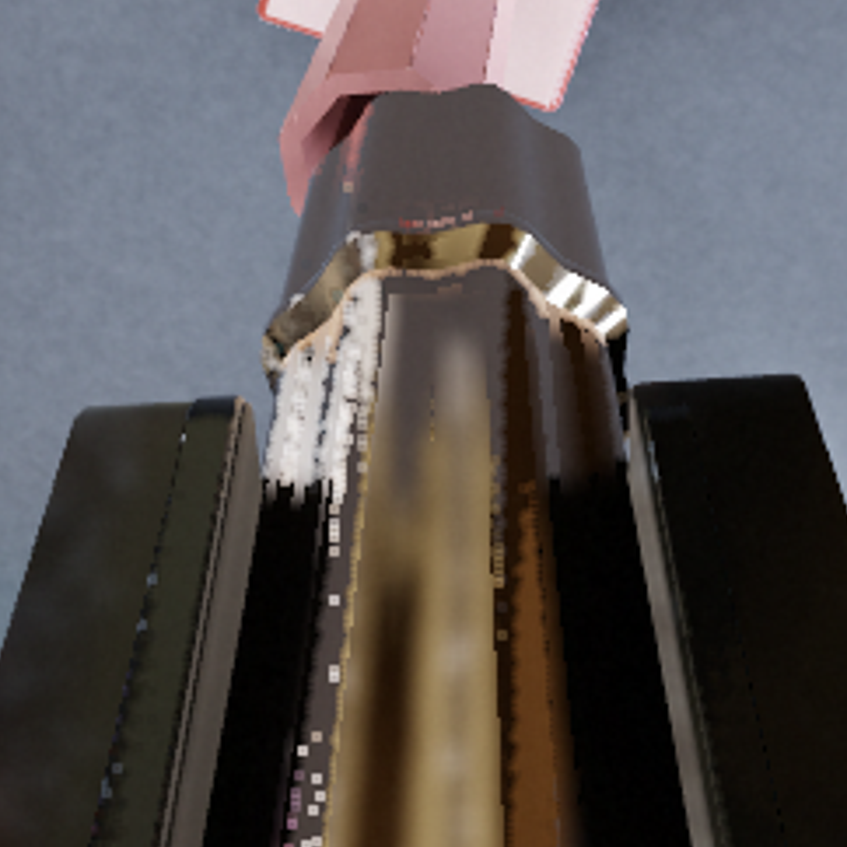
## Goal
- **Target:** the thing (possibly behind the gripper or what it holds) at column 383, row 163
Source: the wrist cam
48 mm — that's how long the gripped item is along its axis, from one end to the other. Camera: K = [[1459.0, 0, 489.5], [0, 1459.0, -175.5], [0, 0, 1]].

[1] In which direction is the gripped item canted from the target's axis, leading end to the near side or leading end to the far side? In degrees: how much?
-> 0°
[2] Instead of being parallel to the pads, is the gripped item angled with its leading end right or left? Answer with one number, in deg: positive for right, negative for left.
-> 1
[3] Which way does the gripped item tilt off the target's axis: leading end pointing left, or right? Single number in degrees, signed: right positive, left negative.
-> -5
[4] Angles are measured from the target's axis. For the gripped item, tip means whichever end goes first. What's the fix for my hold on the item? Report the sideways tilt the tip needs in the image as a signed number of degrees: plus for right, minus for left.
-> 5°
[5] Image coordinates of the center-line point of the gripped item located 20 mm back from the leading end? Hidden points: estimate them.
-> [449, 444]
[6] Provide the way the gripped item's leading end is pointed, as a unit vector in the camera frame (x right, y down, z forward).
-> [-0.02, -0.29, 0.96]
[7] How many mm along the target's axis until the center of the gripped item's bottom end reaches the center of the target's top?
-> 4.5 mm
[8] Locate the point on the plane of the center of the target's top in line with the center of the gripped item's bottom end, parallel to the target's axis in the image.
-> [457, 171]
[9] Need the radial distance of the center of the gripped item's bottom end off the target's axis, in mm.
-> 4.6
